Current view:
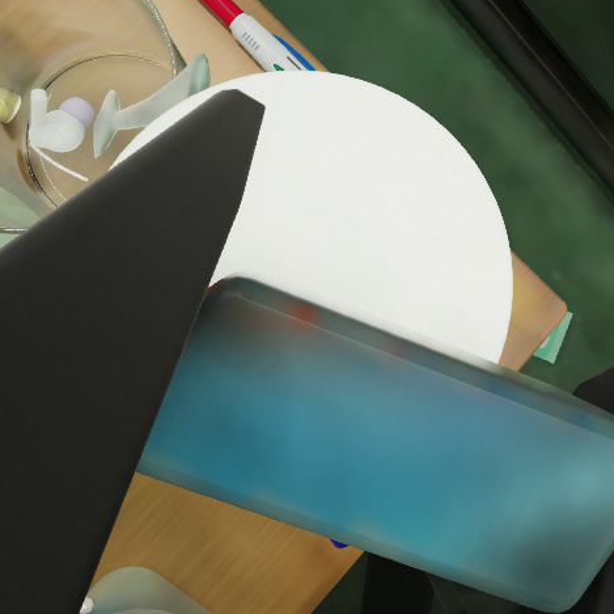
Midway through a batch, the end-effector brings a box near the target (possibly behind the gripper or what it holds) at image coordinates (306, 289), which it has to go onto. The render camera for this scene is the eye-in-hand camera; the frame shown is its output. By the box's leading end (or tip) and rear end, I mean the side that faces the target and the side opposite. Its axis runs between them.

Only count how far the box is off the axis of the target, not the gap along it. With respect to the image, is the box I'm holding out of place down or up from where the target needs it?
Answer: down
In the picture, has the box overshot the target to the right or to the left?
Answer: It has overshot to the right.
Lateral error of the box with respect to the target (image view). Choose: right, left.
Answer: Right
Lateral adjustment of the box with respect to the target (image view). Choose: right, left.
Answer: Left
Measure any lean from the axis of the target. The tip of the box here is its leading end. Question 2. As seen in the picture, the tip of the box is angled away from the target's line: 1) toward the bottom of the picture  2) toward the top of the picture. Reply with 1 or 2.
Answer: 1
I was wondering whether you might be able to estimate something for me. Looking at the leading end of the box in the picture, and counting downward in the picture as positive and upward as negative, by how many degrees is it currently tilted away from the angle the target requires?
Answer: +2°
